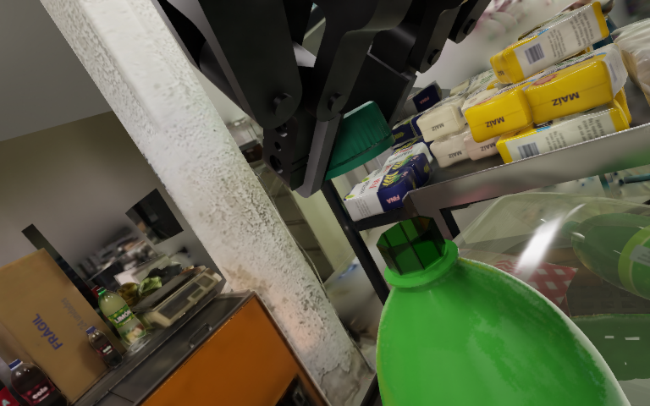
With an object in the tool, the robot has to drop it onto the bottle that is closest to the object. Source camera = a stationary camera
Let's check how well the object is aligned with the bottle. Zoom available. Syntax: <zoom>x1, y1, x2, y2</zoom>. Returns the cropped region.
<zoom>230, 90, 470, 330</zoom>
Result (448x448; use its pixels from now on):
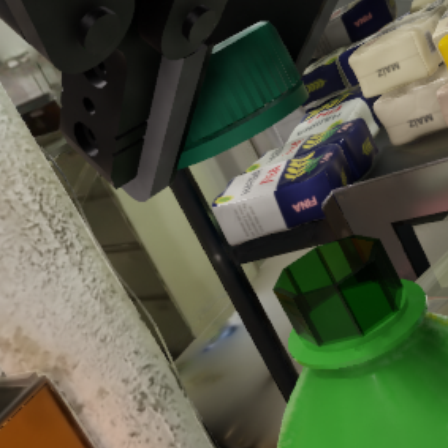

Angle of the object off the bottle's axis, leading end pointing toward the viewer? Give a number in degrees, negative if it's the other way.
-1

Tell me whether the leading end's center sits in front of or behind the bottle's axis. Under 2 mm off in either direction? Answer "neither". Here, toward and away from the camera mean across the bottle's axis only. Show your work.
Leading end at [235, 131], bottle at [325, 264]
Gap along the axis ≈ 37.2 mm
Pushed straight on, it lands at [317, 287]
Its miss has a component of 17.5 px toward the viewer
Scale that way ≈ 1.8 px/mm
Offset = 17.5 / 1.8 = 9.7 mm
Answer: In front

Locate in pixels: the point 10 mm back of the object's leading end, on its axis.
[212, 86]

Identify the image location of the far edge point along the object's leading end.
[231, 122]

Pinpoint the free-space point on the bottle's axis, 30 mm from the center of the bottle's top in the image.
[264, 147]

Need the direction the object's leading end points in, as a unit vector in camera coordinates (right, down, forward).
[0.47, 0.85, 0.21]

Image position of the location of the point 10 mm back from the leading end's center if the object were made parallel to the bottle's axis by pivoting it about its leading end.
[211, 86]
